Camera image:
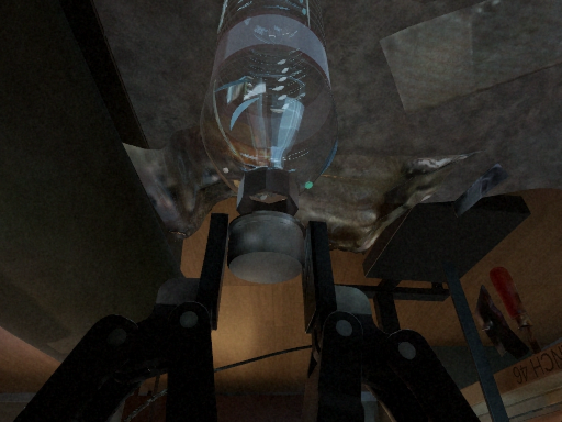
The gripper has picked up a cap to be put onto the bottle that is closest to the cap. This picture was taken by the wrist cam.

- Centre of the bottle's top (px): x=267, y=209
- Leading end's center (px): x=266, y=232
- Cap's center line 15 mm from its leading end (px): x=265, y=267
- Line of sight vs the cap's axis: 59°
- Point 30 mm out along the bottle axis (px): x=265, y=278
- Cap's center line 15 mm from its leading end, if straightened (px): x=266, y=265
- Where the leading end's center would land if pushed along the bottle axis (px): x=267, y=216
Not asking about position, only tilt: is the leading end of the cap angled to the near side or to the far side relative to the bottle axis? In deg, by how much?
Near side, 4°
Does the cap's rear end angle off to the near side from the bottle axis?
No
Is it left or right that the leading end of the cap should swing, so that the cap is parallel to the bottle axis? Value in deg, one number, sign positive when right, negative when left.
0
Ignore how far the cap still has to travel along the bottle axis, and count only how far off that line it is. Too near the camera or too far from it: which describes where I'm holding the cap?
Too far from it.
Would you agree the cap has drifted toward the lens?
No
